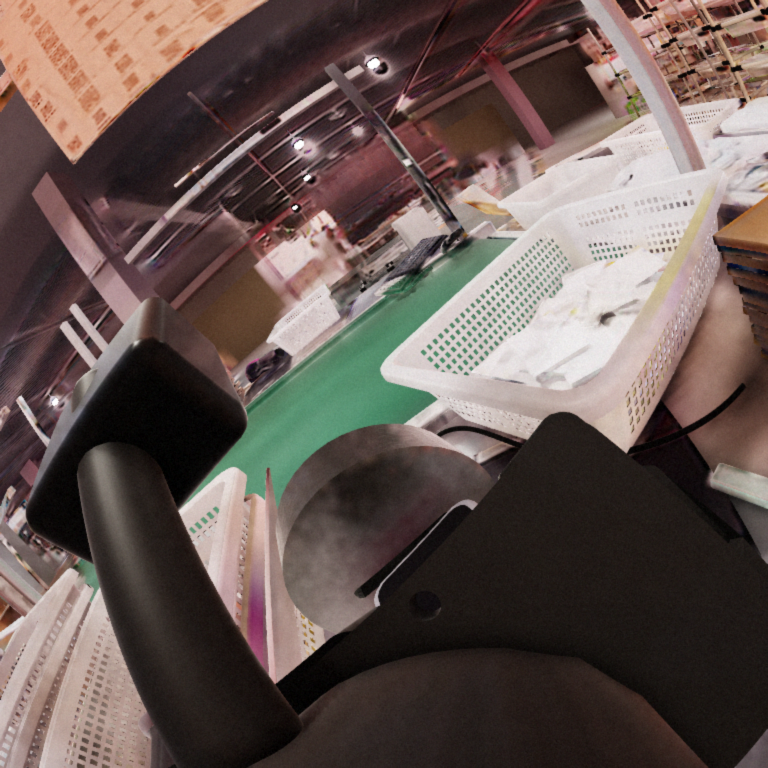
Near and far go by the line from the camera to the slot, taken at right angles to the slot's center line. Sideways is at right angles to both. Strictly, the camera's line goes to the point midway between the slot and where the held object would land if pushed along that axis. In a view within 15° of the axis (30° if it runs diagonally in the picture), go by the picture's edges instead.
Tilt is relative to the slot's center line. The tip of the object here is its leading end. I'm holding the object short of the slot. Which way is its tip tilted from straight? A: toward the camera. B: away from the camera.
B
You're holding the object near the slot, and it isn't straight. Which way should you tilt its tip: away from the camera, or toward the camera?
toward
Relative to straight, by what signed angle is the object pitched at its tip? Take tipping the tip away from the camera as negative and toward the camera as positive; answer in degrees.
-12°
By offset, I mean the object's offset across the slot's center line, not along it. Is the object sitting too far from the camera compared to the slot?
No
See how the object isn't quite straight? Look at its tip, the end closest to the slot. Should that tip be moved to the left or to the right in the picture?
Left
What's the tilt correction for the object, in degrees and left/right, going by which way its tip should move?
2° left
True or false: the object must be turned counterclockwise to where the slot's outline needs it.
False
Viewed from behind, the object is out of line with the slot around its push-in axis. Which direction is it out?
Counterclockwise
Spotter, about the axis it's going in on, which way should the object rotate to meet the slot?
Clockwise
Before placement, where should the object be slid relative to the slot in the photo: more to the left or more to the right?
It should be slid more to the left.
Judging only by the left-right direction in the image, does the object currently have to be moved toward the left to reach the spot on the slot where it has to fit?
Yes
